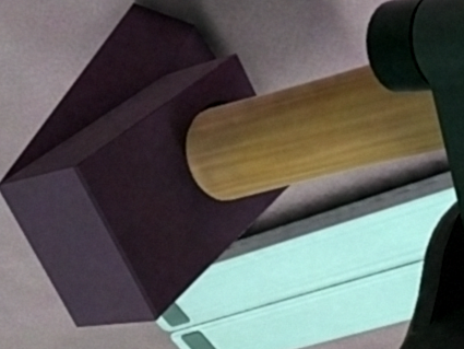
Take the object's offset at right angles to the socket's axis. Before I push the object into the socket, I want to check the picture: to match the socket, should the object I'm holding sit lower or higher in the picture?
higher
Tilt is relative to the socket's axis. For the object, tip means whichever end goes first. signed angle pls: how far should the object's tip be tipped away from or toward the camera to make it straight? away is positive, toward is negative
+4°
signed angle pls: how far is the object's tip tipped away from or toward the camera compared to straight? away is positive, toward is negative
-4°
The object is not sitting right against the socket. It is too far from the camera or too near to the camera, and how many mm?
Too near to the camera, by 14 mm.
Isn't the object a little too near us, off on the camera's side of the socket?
Yes
